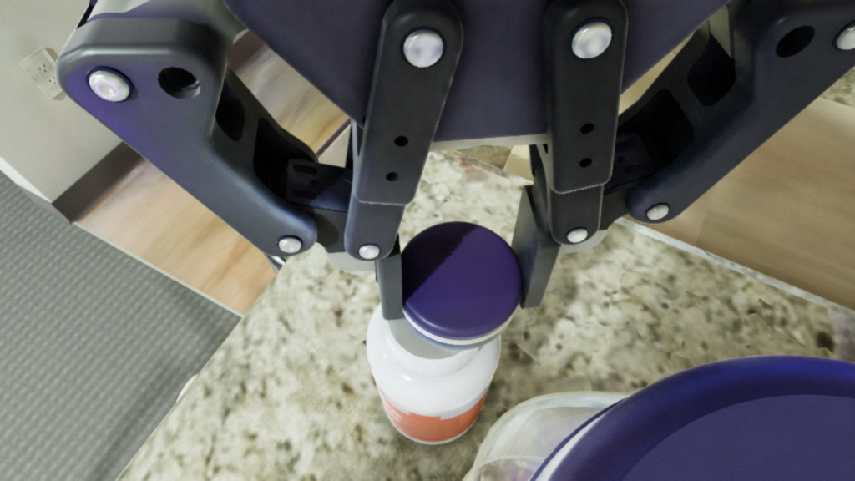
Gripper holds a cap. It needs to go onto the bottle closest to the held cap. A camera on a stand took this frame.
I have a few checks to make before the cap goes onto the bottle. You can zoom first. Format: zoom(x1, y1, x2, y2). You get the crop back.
zoom(300, 200, 550, 450)
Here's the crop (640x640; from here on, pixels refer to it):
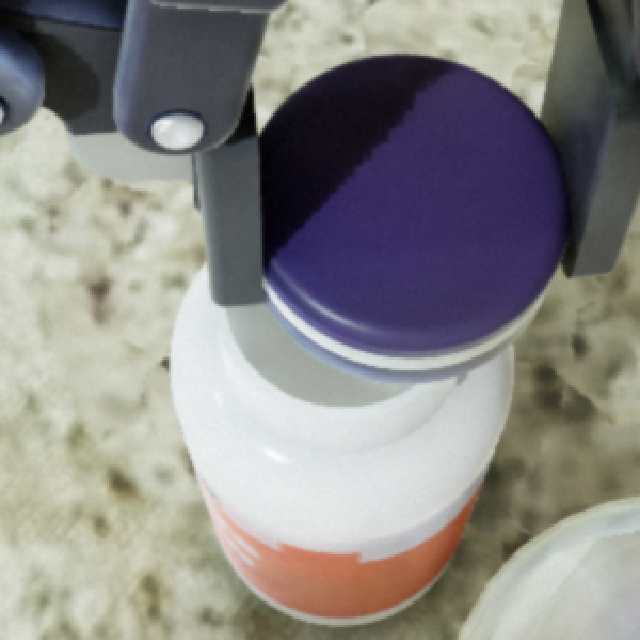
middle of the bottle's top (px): (343, 291)
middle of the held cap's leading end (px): (400, 237)
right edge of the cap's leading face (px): (552, 249)
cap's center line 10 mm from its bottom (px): (405, 203)
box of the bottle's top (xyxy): [212, 176, 472, 420]
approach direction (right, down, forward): [0.00, 0.52, 0.86]
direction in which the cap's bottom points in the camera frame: [-0.02, 0.51, 0.86]
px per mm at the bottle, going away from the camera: 7.1

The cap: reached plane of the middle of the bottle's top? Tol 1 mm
no
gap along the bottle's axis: 3.3 mm
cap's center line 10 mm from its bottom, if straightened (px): (404, 203)
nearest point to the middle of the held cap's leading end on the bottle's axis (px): (343, 281)
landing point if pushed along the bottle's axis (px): (399, 248)

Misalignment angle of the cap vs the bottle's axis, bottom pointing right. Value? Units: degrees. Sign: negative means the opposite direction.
-1

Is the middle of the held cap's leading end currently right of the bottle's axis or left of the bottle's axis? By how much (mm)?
right, 7.0 mm

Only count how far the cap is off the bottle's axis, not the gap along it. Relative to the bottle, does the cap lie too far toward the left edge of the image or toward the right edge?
It lies too far toward the right edge.

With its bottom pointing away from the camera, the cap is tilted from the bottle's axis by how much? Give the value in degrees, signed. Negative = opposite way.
1

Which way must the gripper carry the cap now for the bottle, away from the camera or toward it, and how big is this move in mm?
Toward the camera, 6.7 mm.
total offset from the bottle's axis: 9.7 mm
